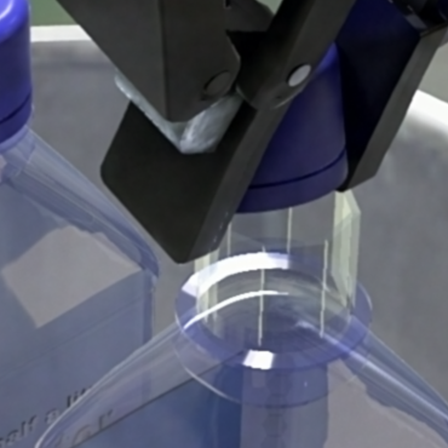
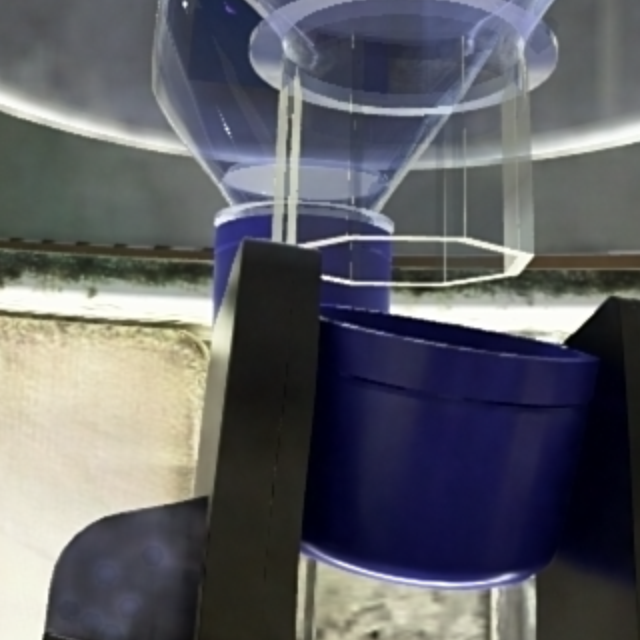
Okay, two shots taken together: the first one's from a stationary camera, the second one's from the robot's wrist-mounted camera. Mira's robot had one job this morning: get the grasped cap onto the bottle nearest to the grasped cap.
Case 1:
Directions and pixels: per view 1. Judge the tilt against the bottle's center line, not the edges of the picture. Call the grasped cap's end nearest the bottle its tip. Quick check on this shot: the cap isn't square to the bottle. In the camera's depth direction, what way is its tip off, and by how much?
Toward the camera, 14°
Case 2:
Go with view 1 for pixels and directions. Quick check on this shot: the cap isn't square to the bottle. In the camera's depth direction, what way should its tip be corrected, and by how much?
Away from the camera, 14°
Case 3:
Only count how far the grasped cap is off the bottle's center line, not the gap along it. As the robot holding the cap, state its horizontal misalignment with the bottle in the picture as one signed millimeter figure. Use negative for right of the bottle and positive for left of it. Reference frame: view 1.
+5.1 mm
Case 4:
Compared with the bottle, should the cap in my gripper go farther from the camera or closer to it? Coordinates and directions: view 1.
It should go farther from the camera.
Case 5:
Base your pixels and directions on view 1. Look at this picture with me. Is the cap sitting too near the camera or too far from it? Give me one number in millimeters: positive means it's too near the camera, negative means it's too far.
+2.0 mm
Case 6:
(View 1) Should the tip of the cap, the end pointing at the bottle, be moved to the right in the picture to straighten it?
No
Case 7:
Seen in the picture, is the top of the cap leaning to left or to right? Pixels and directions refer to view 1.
left
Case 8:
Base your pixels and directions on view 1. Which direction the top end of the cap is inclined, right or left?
It is inclined to the left.
